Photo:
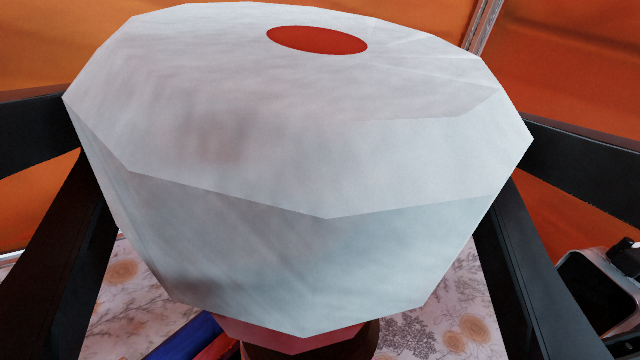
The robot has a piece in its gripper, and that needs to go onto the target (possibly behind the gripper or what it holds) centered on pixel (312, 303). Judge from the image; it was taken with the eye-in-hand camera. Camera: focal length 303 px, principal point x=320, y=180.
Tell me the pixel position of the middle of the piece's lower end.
x=294, y=251
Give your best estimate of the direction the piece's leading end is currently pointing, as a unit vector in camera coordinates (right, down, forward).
[-0.12, 0.78, 0.62]
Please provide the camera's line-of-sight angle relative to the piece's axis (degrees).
38°
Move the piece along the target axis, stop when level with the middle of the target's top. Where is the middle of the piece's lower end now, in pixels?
x=290, y=285
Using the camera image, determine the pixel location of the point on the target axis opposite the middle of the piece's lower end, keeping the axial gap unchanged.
x=319, y=270
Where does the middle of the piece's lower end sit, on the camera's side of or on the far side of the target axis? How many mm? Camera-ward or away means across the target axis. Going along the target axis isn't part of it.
Far side, 5.3 mm
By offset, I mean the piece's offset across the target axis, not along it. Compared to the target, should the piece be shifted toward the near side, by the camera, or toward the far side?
Toward the near side, 5.3 mm.
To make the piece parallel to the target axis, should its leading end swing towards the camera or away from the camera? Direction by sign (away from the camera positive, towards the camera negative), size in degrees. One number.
-1
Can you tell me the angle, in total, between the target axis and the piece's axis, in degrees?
1°
